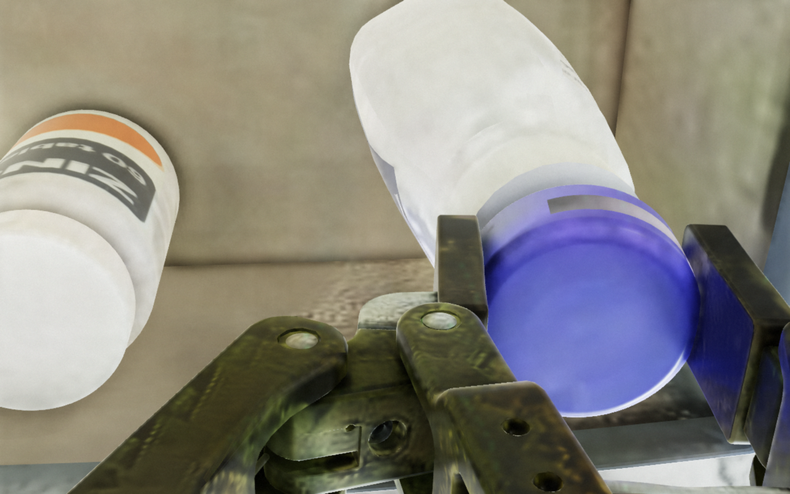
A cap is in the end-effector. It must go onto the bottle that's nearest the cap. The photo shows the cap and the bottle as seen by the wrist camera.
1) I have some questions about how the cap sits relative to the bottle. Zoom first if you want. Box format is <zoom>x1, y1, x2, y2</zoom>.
<zoom>370, 74, 790, 494</zoom>
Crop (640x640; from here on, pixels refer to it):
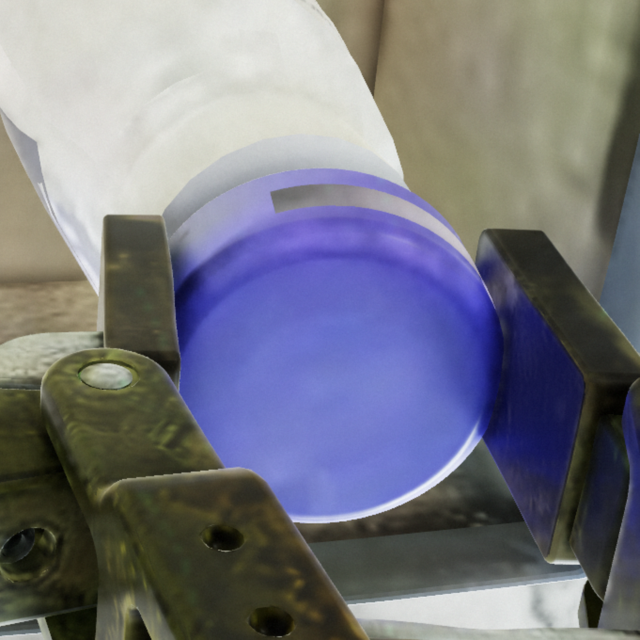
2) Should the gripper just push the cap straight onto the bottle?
Not yet. Tilt the cap's rear end 9.1° to the right and 4.0° toward the top of the picture, pivoting on its leading end. Move the cap 0.9 mm to the left and 3.0 mm toward the top of the picture. Then guide it straight on.
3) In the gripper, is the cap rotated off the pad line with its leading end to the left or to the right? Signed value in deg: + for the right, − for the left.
0.7
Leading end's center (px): (306, 314)
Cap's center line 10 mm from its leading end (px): (317, 356)
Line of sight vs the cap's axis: 30.0°
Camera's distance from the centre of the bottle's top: 17.8 cm
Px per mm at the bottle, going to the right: 7.8
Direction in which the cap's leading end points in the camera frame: [0.04, -0.45, 0.89]
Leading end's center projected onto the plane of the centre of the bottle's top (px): (292, 294)
